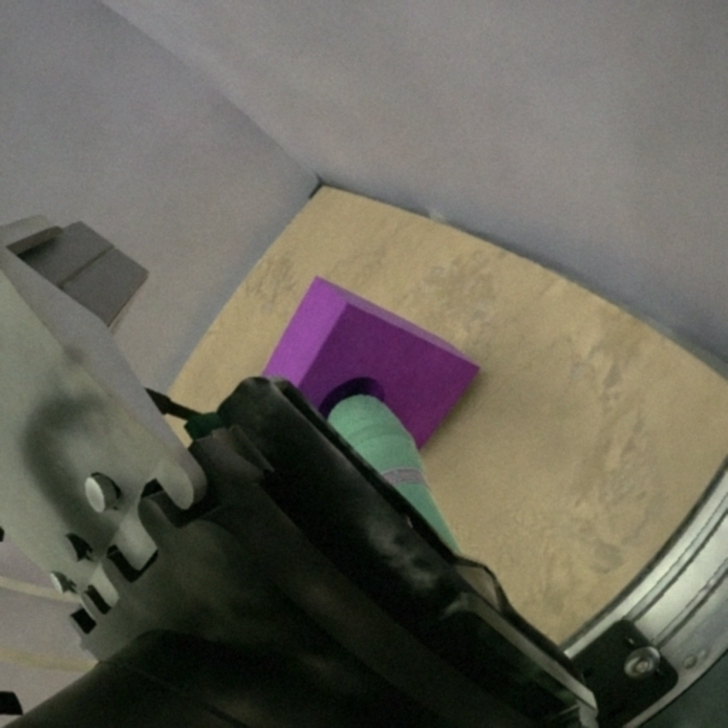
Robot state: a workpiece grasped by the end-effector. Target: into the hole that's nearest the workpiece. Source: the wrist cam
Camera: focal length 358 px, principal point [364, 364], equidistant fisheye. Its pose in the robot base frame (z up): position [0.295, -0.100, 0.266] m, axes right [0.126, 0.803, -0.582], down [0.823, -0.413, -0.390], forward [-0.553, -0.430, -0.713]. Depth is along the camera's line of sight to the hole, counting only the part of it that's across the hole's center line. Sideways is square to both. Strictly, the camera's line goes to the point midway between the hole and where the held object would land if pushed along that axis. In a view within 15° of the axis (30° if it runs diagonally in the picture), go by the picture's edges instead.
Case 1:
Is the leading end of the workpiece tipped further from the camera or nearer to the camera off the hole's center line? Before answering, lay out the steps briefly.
If it were straight, the workpiece would be seen about 52° from end-on
It's seen about 43° from end-on
Its rear end leans 52 - 43 = 9° nearer to the camera, so its leading end points further from the camera
Answer: Further

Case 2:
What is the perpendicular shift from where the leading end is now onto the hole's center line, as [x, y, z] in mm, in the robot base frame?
[-0.4, 0.7, -0.5]

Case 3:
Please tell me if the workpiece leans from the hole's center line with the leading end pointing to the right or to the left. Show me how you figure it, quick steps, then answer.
Leading end at [355, 416]
30 mm back along its center line: [370, 450]
If it were straight, that would be at [380, 450]
The difference has a component of 8.4 px to the left
At about 1.82 px/mm, that's 8.4 / 1.82 = 4.6 mm
Its rear end leans asin(4.6 / 30) = 9° that way, so its leading end points to the right
Answer: Right

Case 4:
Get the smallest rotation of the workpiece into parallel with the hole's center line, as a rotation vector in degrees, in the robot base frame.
[-6, 11, 5]

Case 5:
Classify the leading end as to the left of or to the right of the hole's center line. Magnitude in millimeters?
Left, 0.9 mm
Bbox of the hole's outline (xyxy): [316, 377, 384, 437]
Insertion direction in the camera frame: [-0.49, -0.53, 0.69]
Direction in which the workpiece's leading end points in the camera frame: [-0.29, -0.51, 0.81]
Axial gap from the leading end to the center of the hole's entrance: 6.2 mm
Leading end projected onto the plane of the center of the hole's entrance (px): [350, 409]
